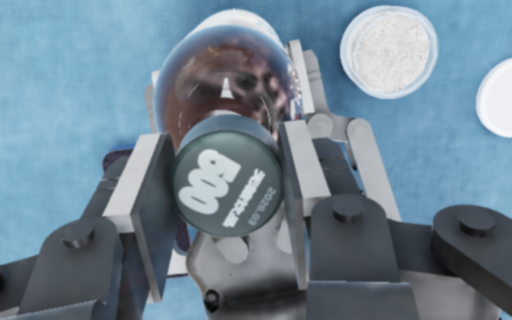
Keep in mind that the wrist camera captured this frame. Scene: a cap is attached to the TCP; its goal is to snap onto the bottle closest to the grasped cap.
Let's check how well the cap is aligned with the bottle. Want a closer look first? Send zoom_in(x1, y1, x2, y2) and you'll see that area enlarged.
zoom_in(150, 50, 320, 220)
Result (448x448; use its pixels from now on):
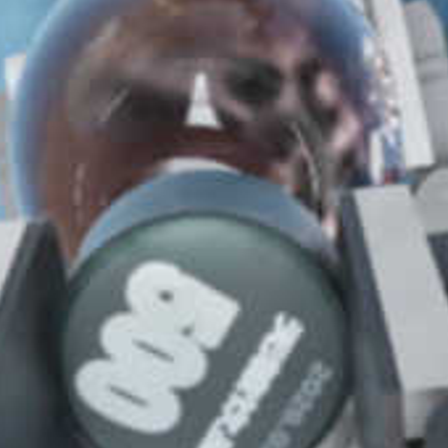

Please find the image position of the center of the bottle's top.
x=189, y=254

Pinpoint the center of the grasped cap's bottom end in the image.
x=208, y=301

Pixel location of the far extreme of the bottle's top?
x=178, y=345

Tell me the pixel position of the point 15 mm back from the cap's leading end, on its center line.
x=203, y=361

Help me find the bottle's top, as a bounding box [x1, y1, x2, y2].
[90, 157, 289, 345]

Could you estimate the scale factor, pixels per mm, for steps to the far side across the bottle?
7.8

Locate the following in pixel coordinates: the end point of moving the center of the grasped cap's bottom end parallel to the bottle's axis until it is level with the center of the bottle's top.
x=216, y=230
